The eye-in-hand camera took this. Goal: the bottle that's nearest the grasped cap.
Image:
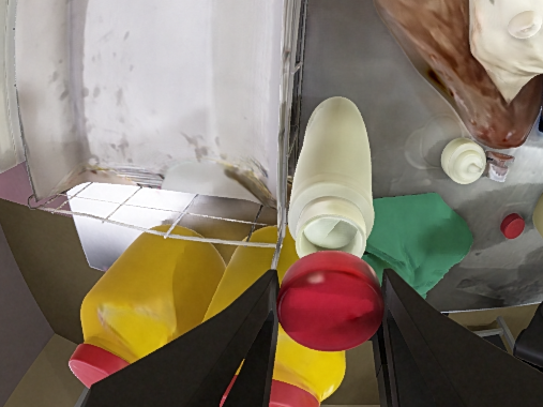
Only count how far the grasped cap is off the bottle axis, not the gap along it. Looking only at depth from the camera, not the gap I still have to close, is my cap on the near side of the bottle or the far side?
It's on the far side.
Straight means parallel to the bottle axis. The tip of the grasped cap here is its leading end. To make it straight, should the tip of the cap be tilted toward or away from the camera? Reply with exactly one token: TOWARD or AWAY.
TOWARD
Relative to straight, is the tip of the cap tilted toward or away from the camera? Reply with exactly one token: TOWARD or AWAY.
AWAY
